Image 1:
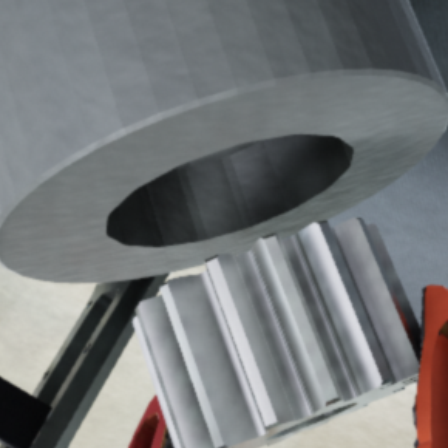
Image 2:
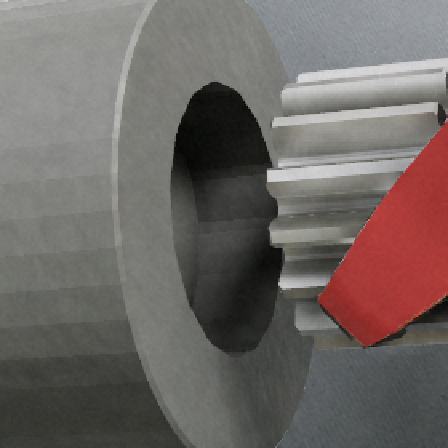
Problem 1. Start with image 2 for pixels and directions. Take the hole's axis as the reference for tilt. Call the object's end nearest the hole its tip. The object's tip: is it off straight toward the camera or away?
Toward, by 2.1°.

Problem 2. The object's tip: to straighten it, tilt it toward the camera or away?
Away, by 2.1°.
